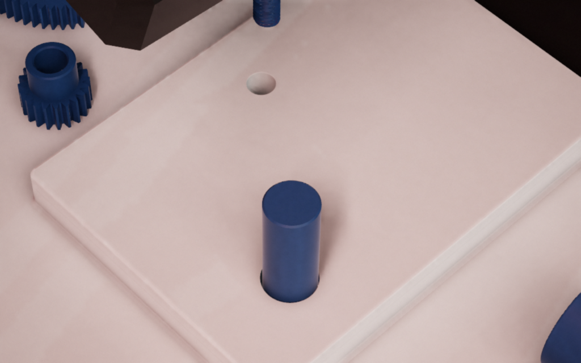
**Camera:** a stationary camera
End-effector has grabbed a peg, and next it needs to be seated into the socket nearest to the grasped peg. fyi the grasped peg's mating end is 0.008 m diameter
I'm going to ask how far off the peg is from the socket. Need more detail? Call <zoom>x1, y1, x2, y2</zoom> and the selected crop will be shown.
<zoom>190, 0, 340, 150</zoom>
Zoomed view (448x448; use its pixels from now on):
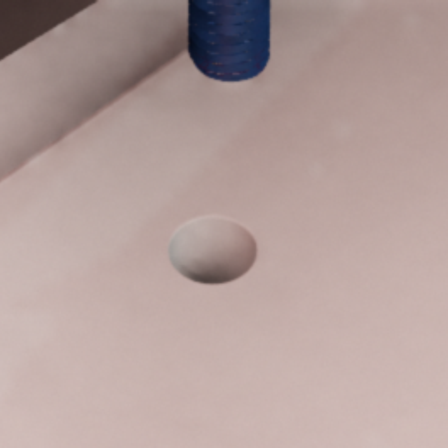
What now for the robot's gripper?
Tilt the peg's upper end 6° toward the viewer, pivoting on its leading end. Move the peg 2 mm to the left and 1 mm away from the viewer. Then slide it straight in.
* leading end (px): x=228, y=55
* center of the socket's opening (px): x=212, y=249
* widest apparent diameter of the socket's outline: 86 px
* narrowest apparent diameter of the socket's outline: 65 px
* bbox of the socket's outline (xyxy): [169, 216, 255, 282]
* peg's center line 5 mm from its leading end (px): x=229, y=17
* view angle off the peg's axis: 48°
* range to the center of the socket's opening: 52.7 cm
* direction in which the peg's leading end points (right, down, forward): [-0.02, 0.68, 0.73]
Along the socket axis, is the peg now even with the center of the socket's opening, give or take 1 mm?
no
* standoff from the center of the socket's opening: 31 mm
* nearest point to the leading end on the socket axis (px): x=211, y=47
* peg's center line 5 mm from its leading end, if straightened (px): x=228, y=20
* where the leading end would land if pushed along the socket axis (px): x=228, y=257
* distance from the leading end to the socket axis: 2 mm
